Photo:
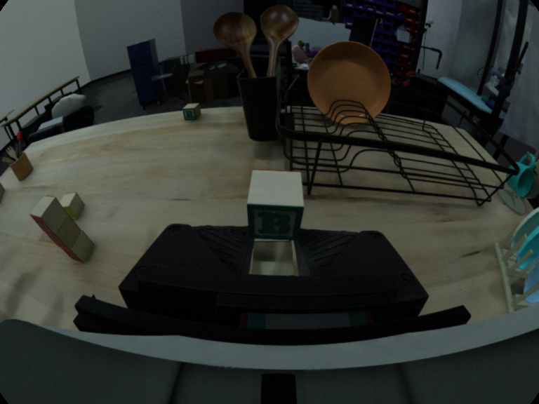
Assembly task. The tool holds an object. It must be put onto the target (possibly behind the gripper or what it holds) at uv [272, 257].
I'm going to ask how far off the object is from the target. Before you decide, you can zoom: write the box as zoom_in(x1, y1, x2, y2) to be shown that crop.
zoom_in(190, 140, 350, 300)
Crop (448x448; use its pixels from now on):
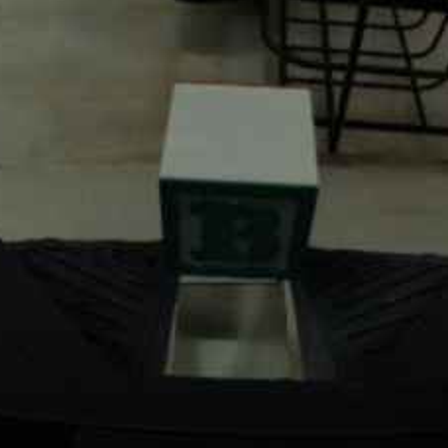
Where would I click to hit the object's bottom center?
[235, 225]
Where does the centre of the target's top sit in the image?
[231, 329]
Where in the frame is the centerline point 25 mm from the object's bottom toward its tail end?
[240, 144]
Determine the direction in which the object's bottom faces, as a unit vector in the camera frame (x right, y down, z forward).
[-0.02, 0.71, 0.71]
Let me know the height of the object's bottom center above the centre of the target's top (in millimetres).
31.0 mm
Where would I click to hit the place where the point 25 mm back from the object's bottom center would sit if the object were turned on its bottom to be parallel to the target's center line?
[236, 145]
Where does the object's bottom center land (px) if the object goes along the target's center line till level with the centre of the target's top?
[233, 299]
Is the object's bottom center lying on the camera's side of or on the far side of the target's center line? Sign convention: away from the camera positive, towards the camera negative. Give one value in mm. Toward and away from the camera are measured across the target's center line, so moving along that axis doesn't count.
9.5
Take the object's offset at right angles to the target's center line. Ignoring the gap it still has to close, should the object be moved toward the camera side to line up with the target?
Yes
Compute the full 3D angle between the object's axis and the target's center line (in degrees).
2°
